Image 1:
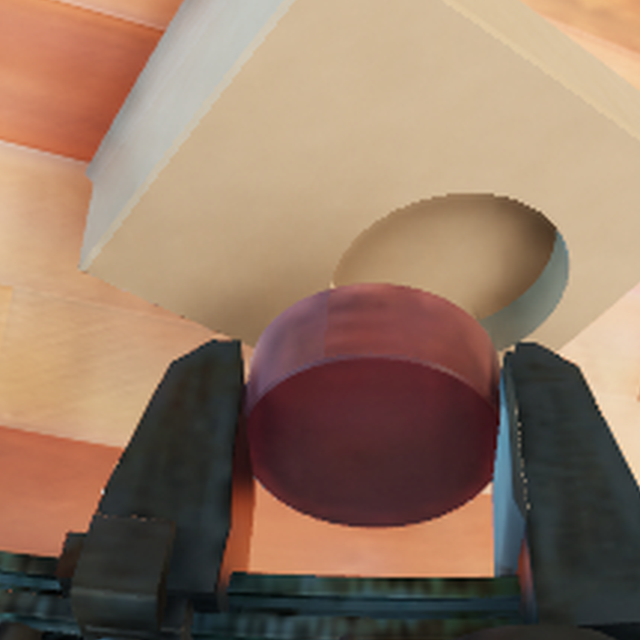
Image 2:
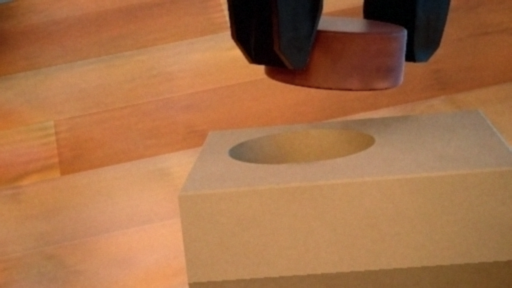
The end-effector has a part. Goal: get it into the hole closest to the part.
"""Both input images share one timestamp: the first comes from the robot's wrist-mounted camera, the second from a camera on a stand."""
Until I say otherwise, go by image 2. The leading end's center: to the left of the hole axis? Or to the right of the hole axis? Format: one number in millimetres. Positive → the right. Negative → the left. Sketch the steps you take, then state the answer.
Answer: Leading end at (332, 79), hole at (301, 145)
Gap along the axis ≈ 16.8 mm
Pushed straight in, it lands at (337, 134)
Its miss has a component of 36.7 px to the right
Scale that way ≈ 3.4 px/mm
Offset = 36.7 / 3.4 = 10.8 mm
Final answer: 10.8

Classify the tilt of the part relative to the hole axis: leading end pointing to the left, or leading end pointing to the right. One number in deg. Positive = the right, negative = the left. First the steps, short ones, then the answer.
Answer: Leading end at (332, 79)
10 mm back along its center line: (335, 45)
If it were straight, that would be at (330, 45)
The difference has a component of 5.3 px to the right
At about 3.42 px/mm, that's 5.3 / 3.42 = 1.5 mm
Its tail end leans asin(1.5 / 10) = 9° that way, so its leading end points to the left
Final answer: -9

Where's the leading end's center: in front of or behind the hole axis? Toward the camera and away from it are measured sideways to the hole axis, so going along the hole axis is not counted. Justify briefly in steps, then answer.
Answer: Image 2: leading end at (332, 79), hole at (301, 145)
Image 1: leading end at (375, 376), hole at (451, 287)
Let g be the gap along the axis, d the offset away from image 2's camera, and s the offset to the right in image 2
s ≈ 10.8 mm
In image 2 it looks 18.8 mm out along the axis: 0.98 g + 0.22 d = 18.8
In image 1 it looks -15.4 mm across the axis (right is positive): -0.76 d - 0.64 s = -15.4
Solving: g = 16.7 mm, d = 11.2 mm
Final answer: behind
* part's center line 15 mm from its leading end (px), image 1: (373, 445)
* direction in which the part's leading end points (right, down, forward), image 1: [0.05, -0.53, 0.84]
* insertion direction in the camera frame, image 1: [-0.07, -0.61, 0.79]
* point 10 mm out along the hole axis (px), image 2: (298, 111)
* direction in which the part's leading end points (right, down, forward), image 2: [-0.06, 0.97, 0.23]
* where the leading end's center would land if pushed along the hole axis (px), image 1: (365, 303)

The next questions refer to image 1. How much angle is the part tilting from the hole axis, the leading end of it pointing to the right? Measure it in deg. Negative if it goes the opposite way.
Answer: 6

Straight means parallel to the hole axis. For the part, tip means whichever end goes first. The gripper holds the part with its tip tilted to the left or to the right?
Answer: The tip is tilted to the right.
